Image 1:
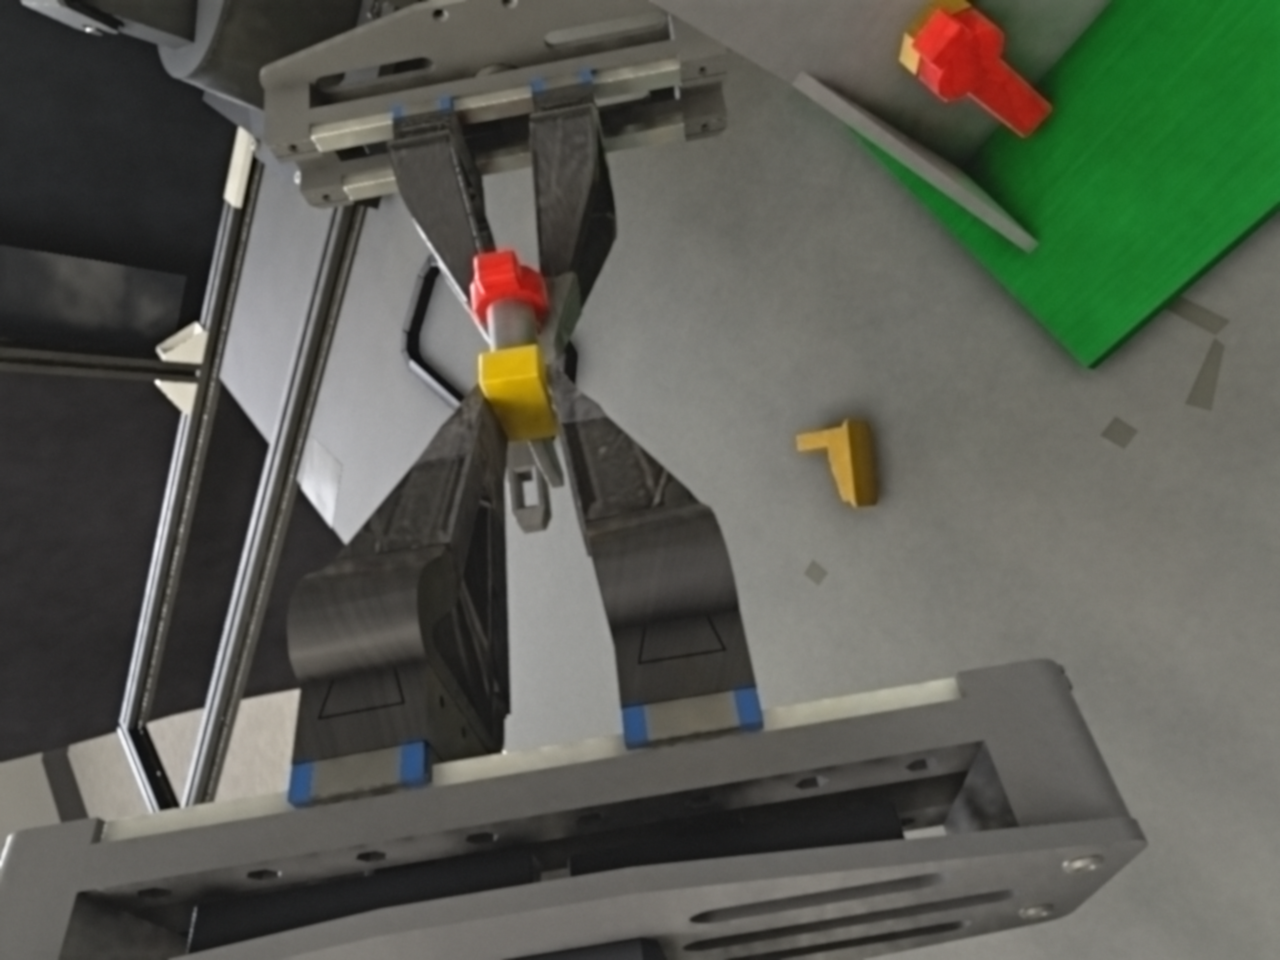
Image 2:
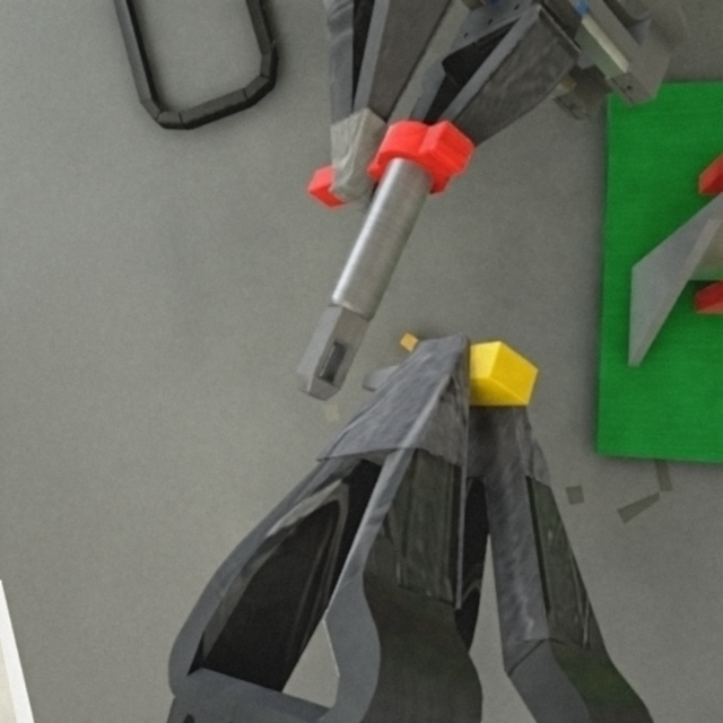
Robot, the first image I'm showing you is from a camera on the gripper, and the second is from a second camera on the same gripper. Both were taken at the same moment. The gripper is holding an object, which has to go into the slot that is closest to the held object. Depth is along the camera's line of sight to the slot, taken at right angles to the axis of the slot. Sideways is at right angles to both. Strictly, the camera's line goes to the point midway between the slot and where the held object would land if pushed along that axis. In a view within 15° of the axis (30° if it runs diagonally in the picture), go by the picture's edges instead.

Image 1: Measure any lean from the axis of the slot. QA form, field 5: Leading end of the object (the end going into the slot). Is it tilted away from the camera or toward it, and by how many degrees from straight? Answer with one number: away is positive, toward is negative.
-8°
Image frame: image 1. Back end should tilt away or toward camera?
toward
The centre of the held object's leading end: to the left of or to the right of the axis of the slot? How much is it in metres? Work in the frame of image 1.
right, 0.0076 m
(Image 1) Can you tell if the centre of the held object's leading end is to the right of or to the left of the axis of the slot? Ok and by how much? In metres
right, 0.0076 m
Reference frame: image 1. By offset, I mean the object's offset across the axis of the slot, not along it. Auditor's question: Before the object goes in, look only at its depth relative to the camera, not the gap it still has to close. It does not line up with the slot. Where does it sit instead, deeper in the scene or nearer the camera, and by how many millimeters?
Nearer the camera, 4.6 mm
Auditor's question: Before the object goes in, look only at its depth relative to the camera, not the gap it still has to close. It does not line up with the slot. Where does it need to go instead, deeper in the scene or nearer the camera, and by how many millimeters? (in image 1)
Deeper in the scene, 4.6 mm
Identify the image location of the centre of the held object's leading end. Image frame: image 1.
(557, 481)
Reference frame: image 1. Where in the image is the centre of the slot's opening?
(525, 487)
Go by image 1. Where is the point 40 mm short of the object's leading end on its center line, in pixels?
(518, 386)
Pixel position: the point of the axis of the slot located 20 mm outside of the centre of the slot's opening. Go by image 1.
(505, 456)
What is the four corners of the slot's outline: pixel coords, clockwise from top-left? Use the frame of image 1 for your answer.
(514, 470), (532, 467), (536, 504), (518, 507)
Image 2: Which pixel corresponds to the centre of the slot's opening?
(335, 361)
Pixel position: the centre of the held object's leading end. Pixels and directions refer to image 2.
(367, 382)
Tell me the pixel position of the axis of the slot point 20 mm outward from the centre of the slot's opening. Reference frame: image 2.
(380, 368)
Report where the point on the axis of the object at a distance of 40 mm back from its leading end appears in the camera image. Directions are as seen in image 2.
(484, 375)
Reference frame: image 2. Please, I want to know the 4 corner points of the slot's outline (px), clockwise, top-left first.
(336, 339), (351, 347), (334, 384), (320, 376)
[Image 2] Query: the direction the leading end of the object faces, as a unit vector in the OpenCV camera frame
[-0.57, 0.06, 0.82]
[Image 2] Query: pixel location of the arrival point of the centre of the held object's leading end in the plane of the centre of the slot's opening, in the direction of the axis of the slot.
(360, 381)
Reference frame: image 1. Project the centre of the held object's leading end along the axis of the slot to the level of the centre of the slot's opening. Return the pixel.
(560, 486)
